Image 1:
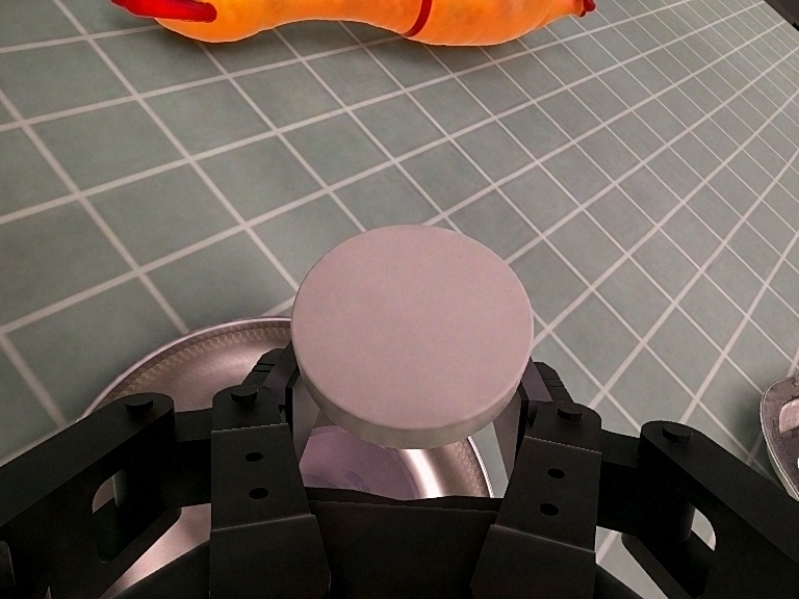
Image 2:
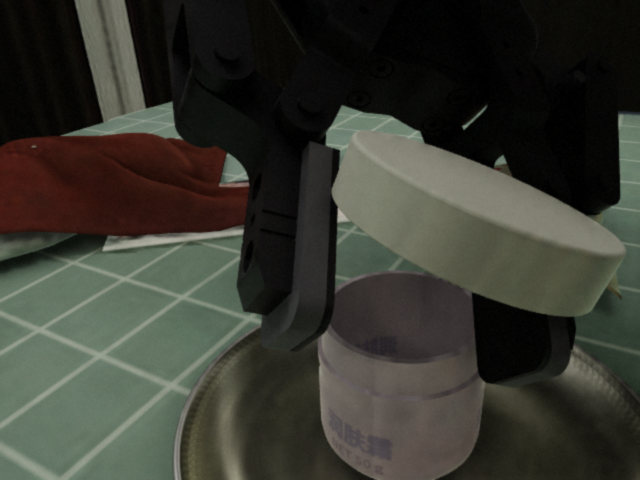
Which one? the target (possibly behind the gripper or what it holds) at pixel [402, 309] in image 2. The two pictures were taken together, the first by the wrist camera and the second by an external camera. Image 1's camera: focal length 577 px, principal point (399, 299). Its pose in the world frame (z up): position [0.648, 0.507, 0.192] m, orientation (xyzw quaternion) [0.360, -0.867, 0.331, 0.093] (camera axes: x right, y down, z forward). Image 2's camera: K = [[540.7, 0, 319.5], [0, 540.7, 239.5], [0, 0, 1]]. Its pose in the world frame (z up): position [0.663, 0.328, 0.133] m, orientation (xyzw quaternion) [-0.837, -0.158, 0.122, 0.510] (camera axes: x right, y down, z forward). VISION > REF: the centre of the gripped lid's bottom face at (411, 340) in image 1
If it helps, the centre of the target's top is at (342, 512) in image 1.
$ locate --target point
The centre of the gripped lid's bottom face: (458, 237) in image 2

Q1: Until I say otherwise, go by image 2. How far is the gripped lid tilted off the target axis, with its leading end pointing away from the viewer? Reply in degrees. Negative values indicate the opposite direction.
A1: -9
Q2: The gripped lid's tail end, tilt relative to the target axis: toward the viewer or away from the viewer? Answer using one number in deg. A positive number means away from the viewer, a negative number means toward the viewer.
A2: 9
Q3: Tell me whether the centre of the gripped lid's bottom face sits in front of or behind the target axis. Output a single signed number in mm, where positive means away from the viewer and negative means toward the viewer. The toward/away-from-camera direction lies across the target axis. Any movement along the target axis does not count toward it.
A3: -29
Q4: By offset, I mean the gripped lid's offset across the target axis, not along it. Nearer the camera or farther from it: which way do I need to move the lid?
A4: Farther from it.
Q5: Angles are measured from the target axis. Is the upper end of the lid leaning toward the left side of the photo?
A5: No
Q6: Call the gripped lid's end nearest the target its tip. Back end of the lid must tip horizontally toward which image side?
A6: Left
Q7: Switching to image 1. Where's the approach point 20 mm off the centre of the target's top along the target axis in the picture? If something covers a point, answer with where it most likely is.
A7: (371, 492)
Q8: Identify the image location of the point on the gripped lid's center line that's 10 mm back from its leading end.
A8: (412, 317)
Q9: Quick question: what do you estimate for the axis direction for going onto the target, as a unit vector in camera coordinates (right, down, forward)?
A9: [-0.40, 0.51, 0.76]
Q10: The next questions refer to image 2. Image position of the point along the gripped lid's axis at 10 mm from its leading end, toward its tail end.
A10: (481, 191)
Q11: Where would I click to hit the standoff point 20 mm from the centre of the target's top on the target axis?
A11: (404, 245)
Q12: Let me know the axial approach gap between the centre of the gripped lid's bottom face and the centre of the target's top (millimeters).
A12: 37
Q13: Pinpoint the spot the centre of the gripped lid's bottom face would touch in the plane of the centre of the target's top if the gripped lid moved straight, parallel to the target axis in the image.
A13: (446, 385)
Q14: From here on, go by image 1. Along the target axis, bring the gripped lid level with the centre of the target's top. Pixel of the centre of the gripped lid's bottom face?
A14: (356, 400)
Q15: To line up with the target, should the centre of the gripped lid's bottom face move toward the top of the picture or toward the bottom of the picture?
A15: down
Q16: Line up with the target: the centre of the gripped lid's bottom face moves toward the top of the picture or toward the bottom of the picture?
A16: down
